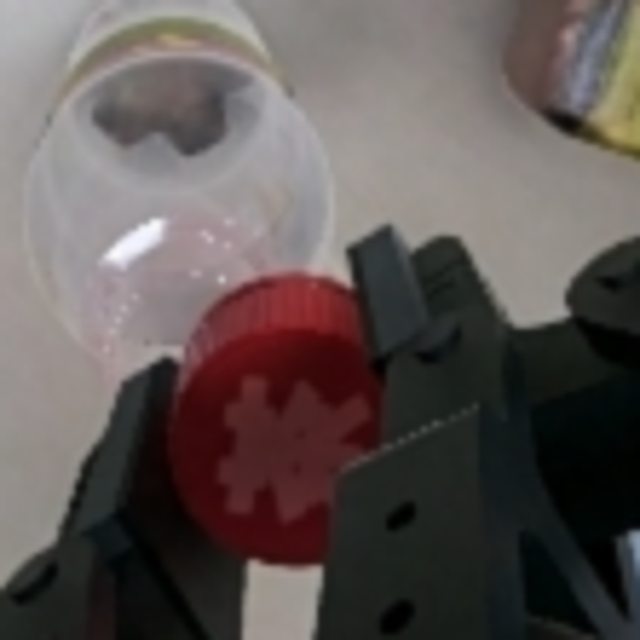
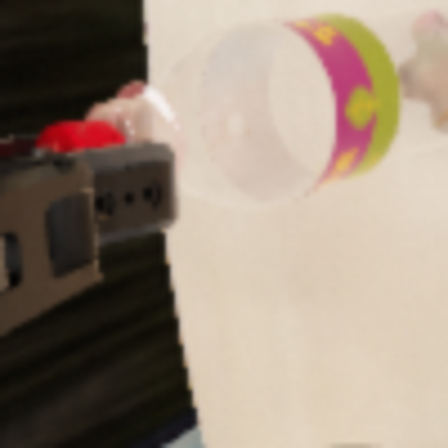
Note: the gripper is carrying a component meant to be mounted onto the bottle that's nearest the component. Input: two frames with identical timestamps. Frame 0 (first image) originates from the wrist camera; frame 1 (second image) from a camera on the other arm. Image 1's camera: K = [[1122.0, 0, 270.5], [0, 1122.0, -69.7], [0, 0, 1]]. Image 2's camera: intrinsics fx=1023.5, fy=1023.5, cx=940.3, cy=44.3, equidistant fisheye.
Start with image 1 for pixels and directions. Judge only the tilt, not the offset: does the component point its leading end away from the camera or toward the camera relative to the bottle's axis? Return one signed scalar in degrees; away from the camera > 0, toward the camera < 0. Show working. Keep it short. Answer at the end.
If it were straight, the component would be seen about 27° from end-on
It's seen about 26° from end-on
Its tail end leans 27 - 26 = 1° toward the camera, so its leading end points away from the camera
Final answer: 1
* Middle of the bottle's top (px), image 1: (193, 361)
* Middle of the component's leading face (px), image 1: (294, 385)
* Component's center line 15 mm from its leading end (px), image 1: (295, 447)
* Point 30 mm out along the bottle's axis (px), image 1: (203, 482)
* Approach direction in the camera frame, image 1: [-0.11, -0.07, 0.99]
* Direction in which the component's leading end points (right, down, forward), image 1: [0.02, -0.07, 1.00]
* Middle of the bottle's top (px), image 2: (109, 148)
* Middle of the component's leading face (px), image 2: (104, 176)
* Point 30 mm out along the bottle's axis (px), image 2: (33, 167)
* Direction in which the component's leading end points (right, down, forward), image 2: [0.11, -0.02, 0.99]
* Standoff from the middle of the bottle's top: 14.0 mm
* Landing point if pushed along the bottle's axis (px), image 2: (138, 166)
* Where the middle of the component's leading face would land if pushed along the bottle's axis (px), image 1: (281, 337)
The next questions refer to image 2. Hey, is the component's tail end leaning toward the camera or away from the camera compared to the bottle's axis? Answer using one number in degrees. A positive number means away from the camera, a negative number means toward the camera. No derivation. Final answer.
5
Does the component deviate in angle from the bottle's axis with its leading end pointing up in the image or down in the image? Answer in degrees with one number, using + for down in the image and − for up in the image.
5
